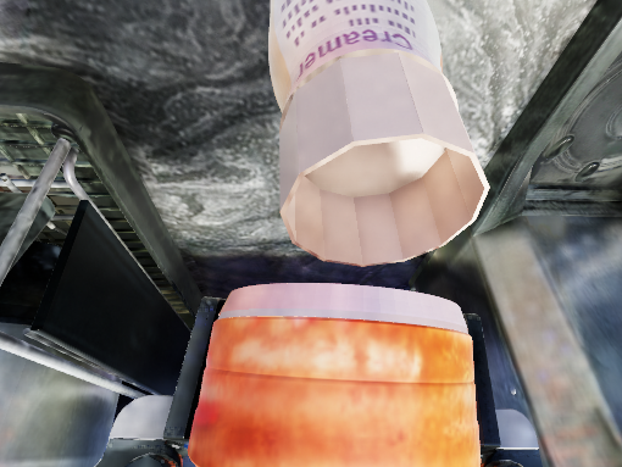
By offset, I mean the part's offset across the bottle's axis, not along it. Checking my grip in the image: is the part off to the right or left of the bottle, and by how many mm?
Left, 16 mm

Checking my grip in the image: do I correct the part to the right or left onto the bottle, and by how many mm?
Right, 16 mm

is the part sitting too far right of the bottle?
no

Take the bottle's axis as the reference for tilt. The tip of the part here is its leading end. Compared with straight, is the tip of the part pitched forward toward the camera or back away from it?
The tip is pitched forward toward the camera.

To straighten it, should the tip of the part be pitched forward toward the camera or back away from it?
The tip should be pitched back away from the camera.

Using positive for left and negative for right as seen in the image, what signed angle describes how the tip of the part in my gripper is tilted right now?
-11°

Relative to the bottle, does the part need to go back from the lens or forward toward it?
Forward toward the lens, 7 mm.

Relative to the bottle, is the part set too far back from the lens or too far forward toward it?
Too far back from the lens, 7 mm.

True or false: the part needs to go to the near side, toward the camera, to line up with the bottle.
True
